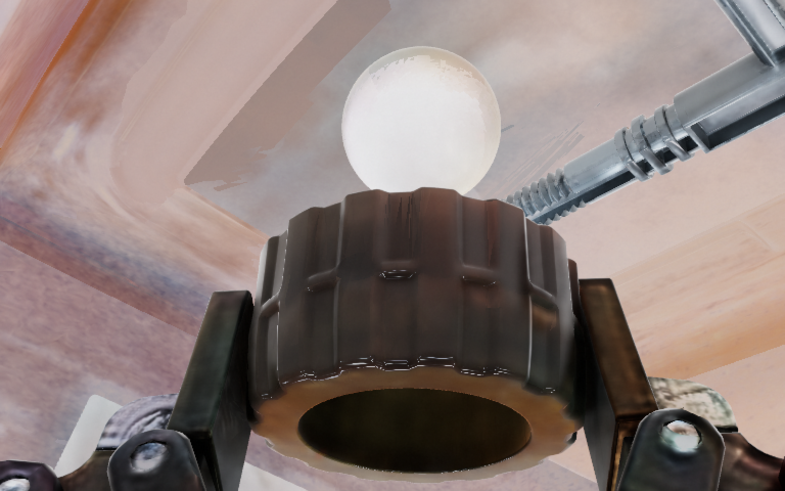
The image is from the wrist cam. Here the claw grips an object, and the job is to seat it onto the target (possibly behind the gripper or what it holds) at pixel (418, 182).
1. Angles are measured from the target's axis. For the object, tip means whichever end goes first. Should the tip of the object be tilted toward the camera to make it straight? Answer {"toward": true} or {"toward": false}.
{"toward": false}
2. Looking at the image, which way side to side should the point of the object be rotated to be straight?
Right
